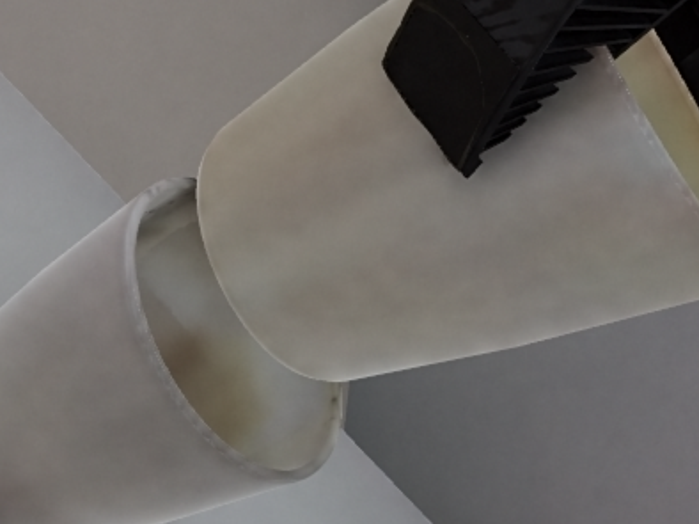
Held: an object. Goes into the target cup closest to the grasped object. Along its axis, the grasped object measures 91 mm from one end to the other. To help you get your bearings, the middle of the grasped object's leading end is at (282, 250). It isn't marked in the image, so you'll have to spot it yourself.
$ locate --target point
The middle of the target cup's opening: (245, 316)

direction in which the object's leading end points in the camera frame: [-0.71, 0.43, 0.55]
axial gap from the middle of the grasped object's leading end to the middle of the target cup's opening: 17.2 mm
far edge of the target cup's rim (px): (304, 281)
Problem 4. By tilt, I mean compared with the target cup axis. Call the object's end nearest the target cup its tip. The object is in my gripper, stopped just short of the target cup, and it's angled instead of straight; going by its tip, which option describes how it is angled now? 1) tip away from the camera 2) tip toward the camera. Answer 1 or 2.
1
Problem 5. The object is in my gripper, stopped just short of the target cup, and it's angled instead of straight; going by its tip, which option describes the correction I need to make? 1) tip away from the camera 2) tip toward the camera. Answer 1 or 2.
2
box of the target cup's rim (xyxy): [136, 184, 337, 468]
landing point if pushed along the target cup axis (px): (231, 280)
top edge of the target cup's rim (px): (174, 184)
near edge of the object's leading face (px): (213, 284)
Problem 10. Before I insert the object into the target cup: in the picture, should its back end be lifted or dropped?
Lifted
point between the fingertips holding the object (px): (457, 207)
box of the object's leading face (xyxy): [191, 133, 360, 381]
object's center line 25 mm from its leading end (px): (366, 211)
